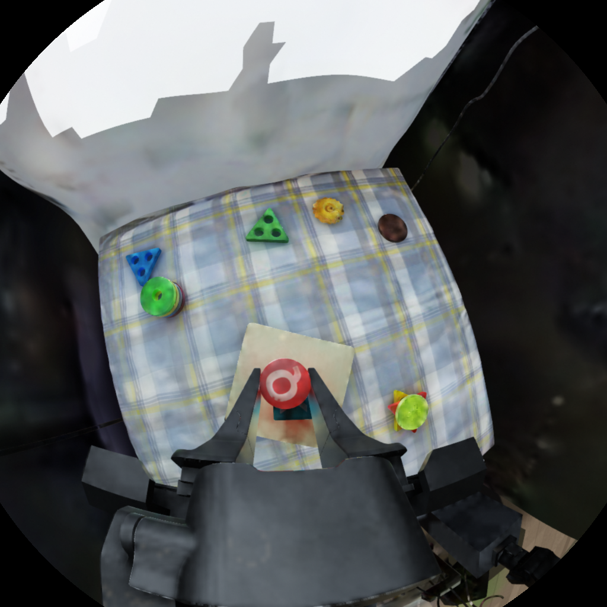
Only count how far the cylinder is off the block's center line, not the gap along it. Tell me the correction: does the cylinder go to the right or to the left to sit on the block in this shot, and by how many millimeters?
To the right, 7.0 millimeters

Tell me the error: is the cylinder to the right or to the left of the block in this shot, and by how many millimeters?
To the left, 7.0 millimeters

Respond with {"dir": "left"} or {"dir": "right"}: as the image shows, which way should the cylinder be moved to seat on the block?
{"dir": "right"}

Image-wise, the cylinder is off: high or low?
High

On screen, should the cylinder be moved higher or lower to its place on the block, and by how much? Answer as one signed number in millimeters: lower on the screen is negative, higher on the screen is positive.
-15.7 mm
